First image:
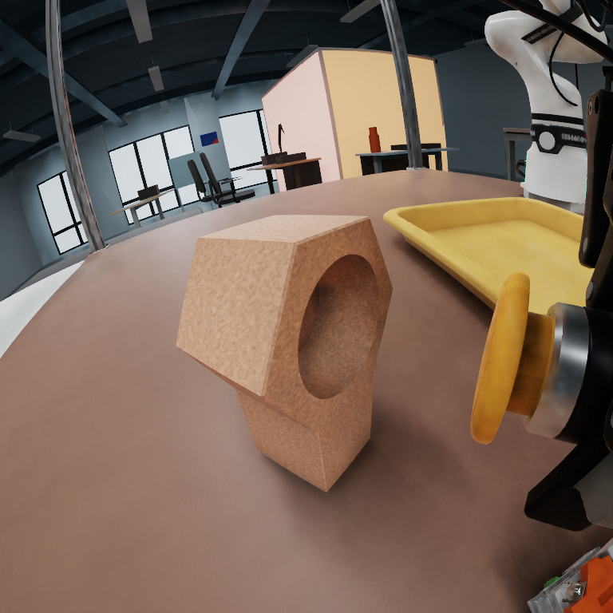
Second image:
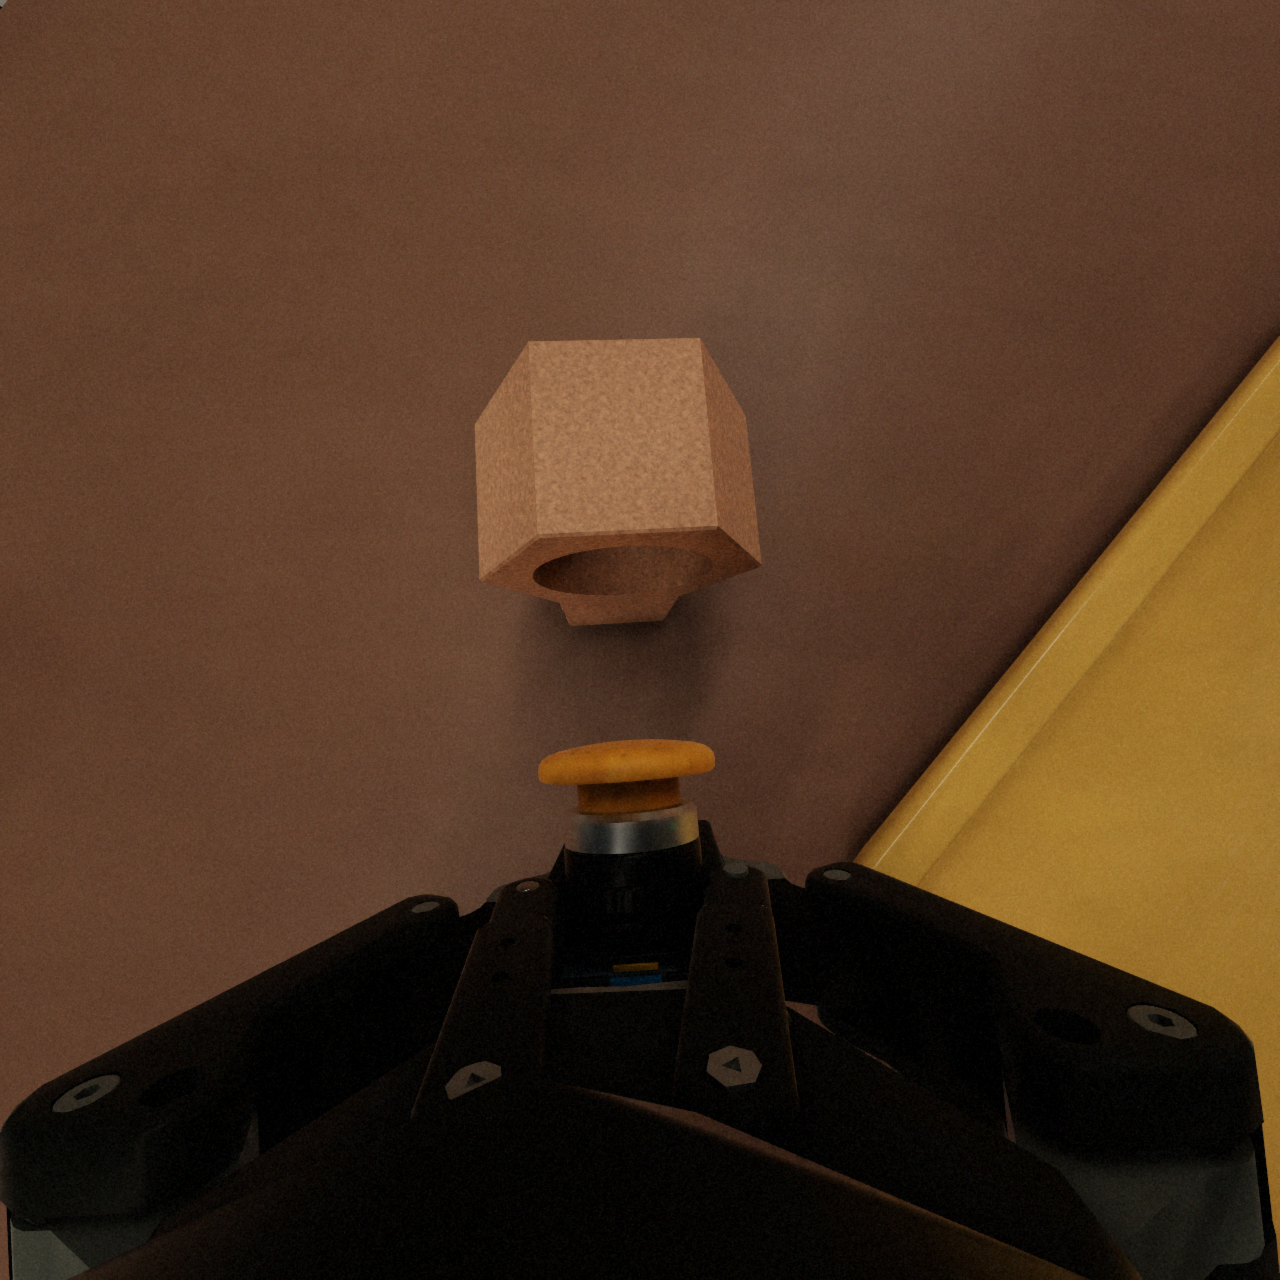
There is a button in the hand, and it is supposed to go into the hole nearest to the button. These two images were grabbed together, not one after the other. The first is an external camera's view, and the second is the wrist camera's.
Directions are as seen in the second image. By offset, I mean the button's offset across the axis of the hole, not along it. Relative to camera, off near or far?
Near
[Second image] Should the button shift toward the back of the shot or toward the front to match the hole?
Toward the back
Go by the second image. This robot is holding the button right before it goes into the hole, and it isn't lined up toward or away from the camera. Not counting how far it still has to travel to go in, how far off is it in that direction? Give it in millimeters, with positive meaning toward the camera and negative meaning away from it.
+4.9 mm
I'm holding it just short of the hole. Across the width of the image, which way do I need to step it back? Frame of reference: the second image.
To the right.
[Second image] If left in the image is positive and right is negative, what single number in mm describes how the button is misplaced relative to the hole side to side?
+2.2 mm
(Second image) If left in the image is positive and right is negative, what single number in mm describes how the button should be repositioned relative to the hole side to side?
-2.2 mm
